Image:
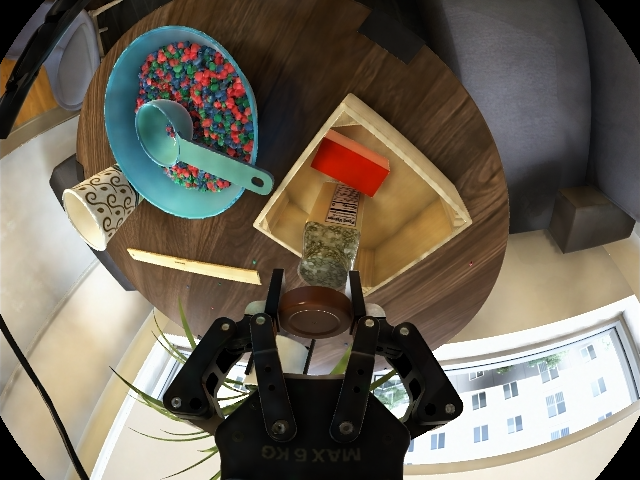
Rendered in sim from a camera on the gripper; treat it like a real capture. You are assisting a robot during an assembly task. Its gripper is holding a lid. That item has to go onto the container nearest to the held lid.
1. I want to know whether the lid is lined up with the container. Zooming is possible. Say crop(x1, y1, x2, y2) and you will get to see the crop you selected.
crop(270, 220, 400, 350)
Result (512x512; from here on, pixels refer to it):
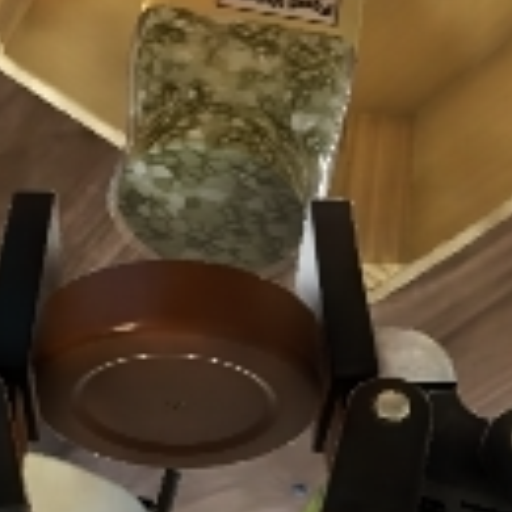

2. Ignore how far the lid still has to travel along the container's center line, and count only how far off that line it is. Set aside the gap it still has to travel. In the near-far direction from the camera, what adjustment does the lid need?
Move it farther from the camera.

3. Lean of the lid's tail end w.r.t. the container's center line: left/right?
right

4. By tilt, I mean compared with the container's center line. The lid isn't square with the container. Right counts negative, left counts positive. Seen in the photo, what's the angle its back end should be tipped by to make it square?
10°

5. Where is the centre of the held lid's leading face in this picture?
(177, 344)

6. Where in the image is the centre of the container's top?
(208, 218)

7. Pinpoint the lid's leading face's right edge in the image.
(318, 358)

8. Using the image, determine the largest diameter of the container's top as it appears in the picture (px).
207

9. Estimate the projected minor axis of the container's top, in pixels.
135

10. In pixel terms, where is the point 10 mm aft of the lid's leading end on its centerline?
(175, 399)

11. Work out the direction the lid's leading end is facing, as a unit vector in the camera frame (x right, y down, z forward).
[0.03, -0.66, 0.75]

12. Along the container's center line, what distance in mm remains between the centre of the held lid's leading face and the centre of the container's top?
29 mm

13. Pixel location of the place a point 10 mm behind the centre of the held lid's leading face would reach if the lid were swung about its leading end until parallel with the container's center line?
(163, 397)

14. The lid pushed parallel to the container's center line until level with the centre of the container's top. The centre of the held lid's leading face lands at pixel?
(212, 211)

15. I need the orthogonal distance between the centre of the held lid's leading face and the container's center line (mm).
2
